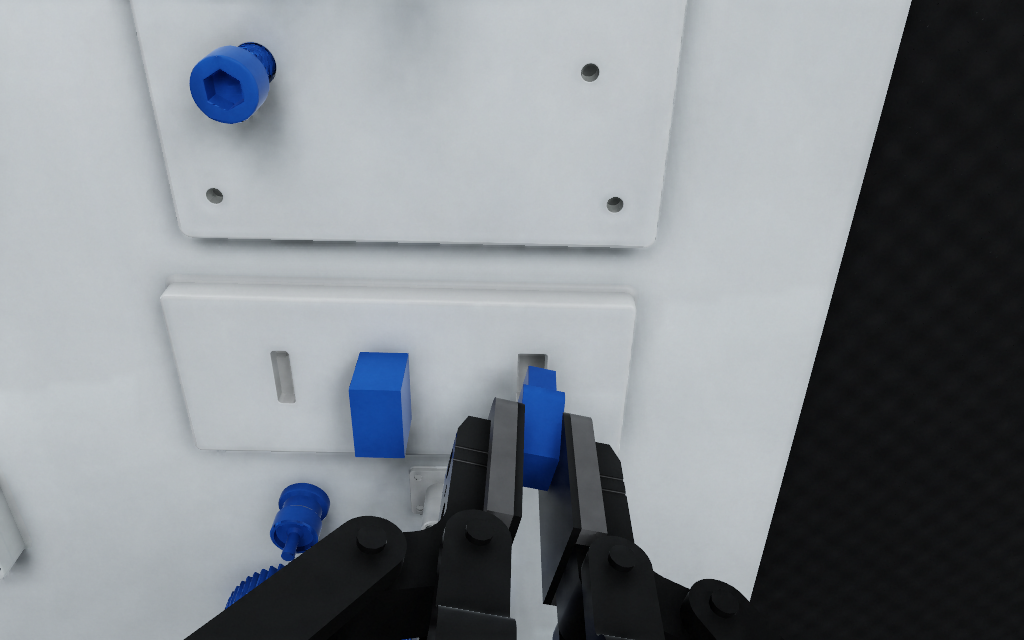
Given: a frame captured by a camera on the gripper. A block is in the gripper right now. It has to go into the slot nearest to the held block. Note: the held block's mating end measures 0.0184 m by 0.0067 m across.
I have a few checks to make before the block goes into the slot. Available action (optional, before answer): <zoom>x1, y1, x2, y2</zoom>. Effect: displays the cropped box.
<zoom>380, 210, 650, 480</zoom>
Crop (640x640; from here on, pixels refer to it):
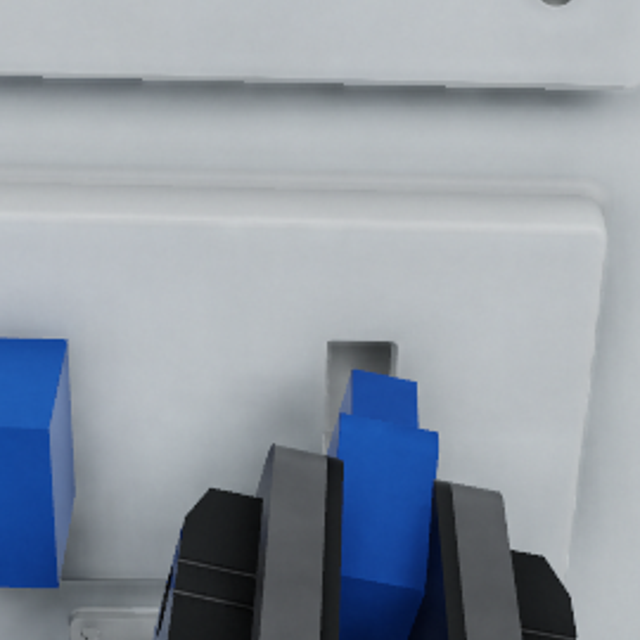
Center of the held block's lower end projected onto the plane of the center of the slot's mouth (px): x=360, y=378
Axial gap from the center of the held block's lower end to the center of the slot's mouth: 11.9 mm
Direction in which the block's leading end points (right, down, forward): [0.02, -0.54, 0.84]
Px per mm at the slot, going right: 9.1

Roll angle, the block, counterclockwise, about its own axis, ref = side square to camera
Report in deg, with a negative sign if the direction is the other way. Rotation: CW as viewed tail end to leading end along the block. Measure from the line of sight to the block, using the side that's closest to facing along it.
-14.1
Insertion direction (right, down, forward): [0.01, -0.53, 0.85]
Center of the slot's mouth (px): x=359, y=415

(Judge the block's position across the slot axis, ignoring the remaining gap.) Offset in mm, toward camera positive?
5.0 mm
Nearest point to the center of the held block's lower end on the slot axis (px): x=361, y=483
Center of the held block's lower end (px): x=362, y=445

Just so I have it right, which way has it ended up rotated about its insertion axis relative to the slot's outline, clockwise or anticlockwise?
Clockwise

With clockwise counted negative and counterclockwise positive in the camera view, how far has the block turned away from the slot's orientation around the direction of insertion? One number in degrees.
-13.1°
